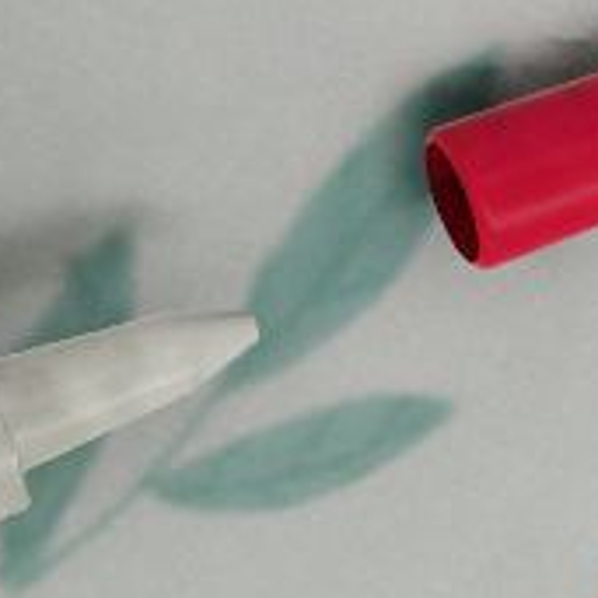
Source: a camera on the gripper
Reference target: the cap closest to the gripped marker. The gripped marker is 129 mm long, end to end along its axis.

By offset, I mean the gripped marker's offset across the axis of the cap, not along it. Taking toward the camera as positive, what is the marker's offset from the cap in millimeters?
6.8 mm
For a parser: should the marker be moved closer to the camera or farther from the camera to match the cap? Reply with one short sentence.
It should be moved farther from the camera.
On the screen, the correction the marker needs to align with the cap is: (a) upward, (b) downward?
(a) upward
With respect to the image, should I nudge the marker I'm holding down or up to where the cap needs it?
up
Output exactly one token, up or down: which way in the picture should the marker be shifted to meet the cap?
up
